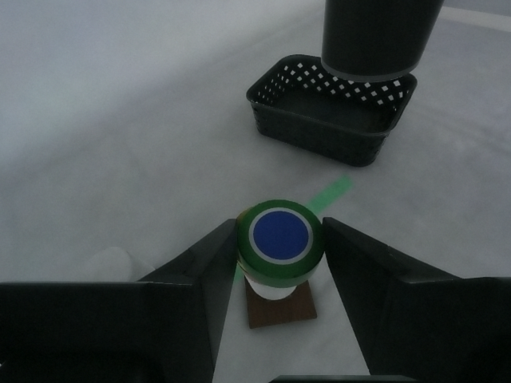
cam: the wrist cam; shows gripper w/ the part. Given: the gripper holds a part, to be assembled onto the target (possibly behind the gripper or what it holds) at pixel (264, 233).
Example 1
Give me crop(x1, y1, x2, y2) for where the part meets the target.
crop(190, 170, 400, 380)
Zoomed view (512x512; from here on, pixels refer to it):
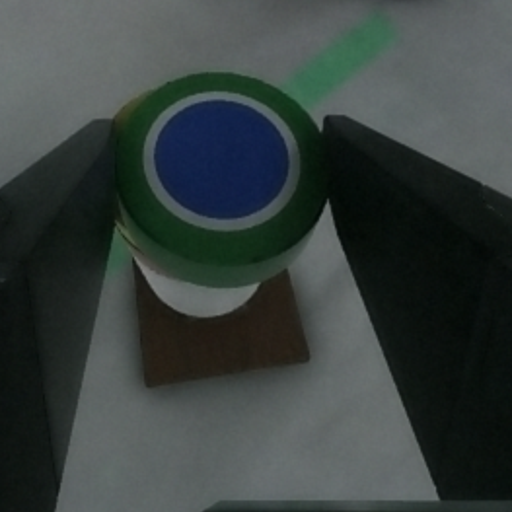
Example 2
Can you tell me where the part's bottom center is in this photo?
x=217, y=187
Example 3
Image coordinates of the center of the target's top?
x=182, y=155
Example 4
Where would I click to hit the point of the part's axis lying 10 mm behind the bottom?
x=220, y=163
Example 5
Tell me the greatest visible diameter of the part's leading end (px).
202
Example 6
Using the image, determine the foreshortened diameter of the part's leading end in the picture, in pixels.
183
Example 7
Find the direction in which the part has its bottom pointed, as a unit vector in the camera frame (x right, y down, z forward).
[0.03, 0.64, 0.77]
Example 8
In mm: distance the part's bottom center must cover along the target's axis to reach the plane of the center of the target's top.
6 mm
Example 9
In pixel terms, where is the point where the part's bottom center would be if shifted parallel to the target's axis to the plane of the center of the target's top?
x=219, y=198
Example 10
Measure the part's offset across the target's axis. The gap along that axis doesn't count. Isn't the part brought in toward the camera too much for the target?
Yes
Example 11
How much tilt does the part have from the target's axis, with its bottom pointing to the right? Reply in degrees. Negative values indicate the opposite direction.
-7
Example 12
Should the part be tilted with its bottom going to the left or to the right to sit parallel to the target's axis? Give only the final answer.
Right
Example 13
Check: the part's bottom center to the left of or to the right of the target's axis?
Right
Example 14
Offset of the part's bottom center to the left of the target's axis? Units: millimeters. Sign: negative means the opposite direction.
-6
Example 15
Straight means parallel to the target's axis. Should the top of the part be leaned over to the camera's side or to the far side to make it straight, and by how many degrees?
To the camera's side, 3 degrees.
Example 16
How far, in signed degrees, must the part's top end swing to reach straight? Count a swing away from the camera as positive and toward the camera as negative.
-3°
